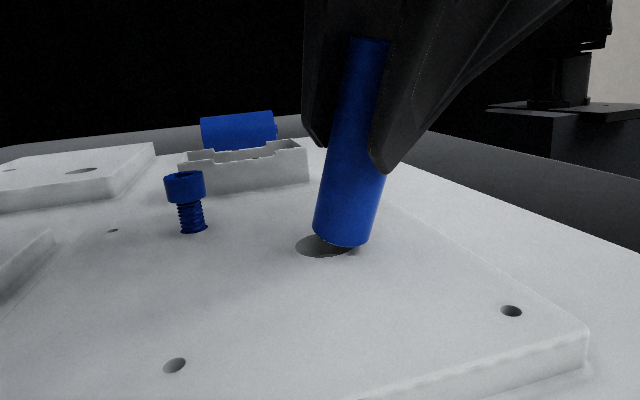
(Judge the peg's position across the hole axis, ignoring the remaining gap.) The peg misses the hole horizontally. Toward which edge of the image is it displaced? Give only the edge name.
right
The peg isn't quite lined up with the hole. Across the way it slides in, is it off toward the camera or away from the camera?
toward
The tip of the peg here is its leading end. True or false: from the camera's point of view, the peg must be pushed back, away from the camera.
True
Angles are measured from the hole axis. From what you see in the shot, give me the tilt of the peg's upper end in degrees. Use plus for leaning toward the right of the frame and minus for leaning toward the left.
15.7°
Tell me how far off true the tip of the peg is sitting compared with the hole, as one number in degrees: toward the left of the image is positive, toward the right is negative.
15.7°
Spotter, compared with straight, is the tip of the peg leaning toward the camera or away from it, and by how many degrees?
Away from the camera, 9.8°
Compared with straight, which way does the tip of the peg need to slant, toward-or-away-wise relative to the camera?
Toward the camera
